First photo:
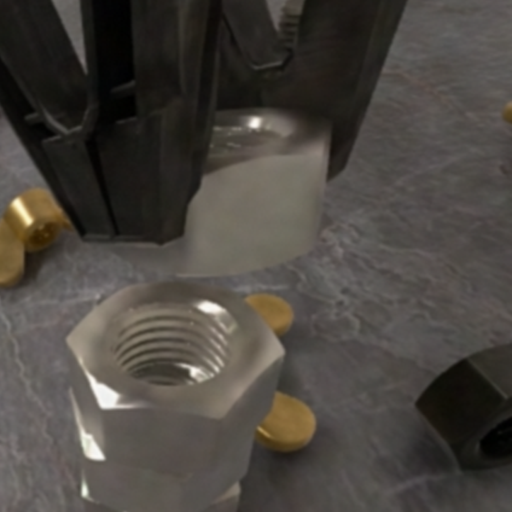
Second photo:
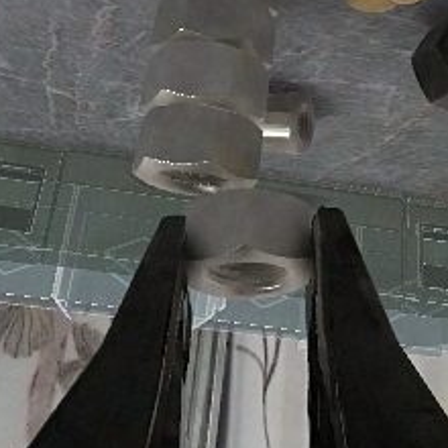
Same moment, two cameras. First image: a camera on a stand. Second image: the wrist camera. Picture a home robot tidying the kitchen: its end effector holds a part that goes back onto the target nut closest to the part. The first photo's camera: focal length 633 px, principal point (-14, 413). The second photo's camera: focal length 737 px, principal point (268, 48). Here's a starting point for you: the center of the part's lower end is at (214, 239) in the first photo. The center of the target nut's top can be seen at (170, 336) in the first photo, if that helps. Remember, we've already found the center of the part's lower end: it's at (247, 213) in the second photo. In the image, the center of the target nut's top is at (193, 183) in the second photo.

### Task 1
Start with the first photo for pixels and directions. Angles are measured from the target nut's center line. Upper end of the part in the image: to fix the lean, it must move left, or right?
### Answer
right

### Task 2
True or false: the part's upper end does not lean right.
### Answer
true

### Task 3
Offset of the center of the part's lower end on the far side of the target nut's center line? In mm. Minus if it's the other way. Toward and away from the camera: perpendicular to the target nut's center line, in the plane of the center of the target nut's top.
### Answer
+11.8

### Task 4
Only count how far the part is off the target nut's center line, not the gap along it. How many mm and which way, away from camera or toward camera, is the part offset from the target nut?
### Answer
11.8 mm away from the camera.

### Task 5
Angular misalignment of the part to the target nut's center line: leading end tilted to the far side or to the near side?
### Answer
Near side

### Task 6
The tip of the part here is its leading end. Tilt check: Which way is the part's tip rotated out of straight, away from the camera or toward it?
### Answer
The tip is rotated 13° toward the camera.
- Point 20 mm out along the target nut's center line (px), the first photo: (177, 190)
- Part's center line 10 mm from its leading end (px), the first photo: (215, 159)
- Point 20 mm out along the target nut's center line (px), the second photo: (178, 284)
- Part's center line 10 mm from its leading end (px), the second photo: (247, 263)
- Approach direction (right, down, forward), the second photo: [0.10, -0.90, 0.43]
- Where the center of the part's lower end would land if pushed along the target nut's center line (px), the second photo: (250, 183)
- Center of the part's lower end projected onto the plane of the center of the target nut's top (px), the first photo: (210, 278)

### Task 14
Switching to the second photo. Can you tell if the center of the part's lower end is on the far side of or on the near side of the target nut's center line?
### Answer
Near side
